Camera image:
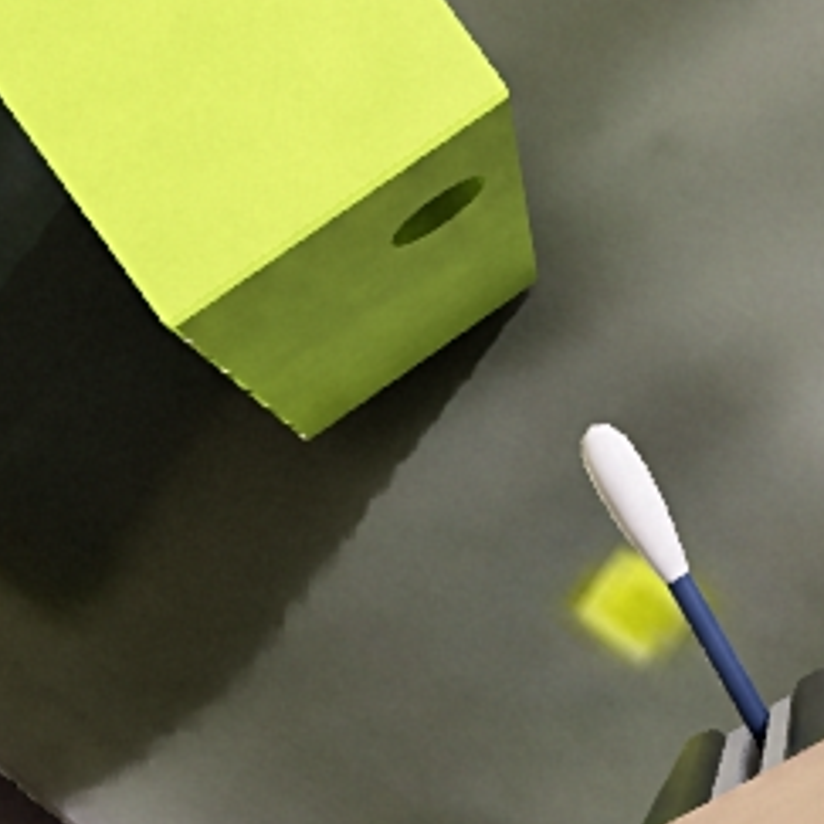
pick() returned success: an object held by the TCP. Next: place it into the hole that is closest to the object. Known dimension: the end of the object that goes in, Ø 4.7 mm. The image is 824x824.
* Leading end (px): x=591, y=426

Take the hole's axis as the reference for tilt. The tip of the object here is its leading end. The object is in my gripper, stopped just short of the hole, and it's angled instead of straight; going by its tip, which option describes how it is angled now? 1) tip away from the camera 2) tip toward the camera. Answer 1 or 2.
2

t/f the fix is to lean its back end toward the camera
true
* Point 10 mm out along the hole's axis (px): x=505, y=304
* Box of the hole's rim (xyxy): [390, 175, 486, 246]
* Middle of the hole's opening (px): x=438, y=211
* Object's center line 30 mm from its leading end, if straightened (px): x=794, y=708
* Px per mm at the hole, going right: 11.4

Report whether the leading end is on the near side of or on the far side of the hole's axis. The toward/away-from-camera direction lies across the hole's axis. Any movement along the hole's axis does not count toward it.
Near side

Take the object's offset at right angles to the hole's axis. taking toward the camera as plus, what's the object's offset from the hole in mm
+2.5 mm

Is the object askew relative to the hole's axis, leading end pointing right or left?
Right
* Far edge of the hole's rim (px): x=446, y=222
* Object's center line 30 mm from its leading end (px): x=760, y=725
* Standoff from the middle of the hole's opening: 23.3 mm
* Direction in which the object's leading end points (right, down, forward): [-0.49, -0.87, -0.11]
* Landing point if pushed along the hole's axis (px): x=433, y=206
